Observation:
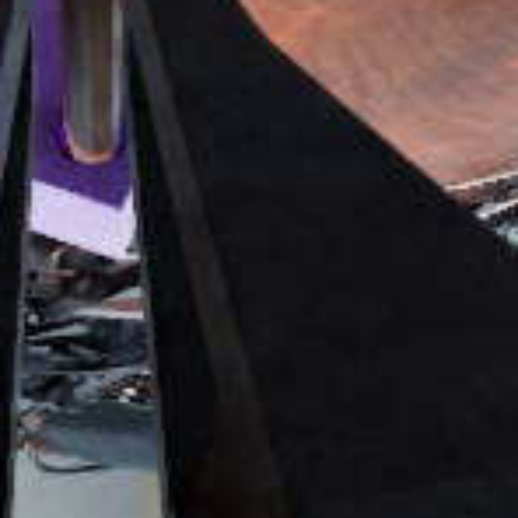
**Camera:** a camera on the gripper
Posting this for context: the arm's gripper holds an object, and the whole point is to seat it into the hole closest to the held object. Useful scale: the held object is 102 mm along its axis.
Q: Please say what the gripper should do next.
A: Swing the object's rear end 4 degrees nearer to the camera, pivoting on its leading end. Move the object 3 mm further from the camera. Then slide it straight in.
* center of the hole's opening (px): (91, 132)
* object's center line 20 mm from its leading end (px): (91, 86)
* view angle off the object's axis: 23 degrees
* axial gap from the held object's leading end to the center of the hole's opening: 3 mm
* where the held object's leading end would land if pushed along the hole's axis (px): (93, 149)
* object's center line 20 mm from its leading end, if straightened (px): (90, 97)
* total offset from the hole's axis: 3 mm
